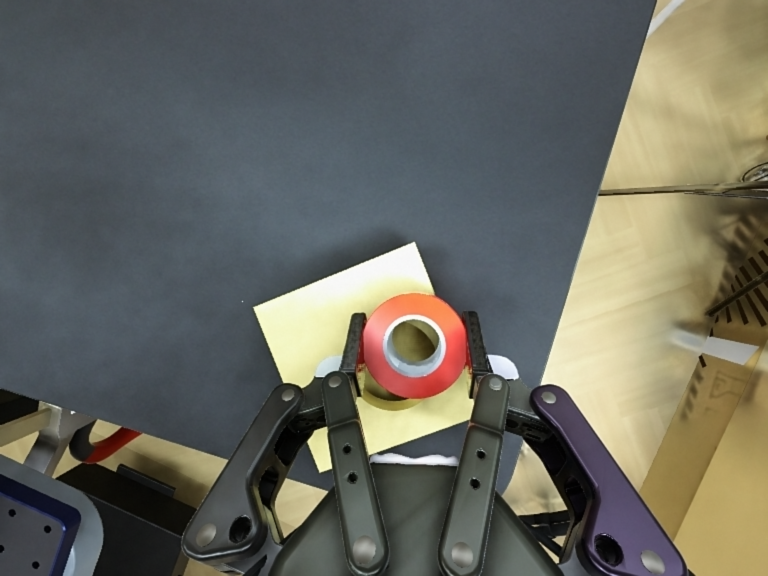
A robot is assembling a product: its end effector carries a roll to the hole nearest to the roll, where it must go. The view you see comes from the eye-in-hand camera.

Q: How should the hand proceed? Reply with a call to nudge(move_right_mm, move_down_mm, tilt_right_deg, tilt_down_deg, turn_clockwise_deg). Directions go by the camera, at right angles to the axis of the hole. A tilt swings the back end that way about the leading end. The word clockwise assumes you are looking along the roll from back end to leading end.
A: nudge(-13.0, 16.9, 4, 1, 0)
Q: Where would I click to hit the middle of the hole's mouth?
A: (392, 365)
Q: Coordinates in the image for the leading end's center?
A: (415, 337)
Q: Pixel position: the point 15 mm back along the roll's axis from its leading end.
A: (414, 342)
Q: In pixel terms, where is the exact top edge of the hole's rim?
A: (392, 319)
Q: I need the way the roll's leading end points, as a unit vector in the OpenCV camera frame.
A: [0.13, -0.01, 0.99]
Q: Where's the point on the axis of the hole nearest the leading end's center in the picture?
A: (392, 367)
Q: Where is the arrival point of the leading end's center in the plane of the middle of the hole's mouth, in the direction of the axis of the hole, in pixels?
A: (415, 336)
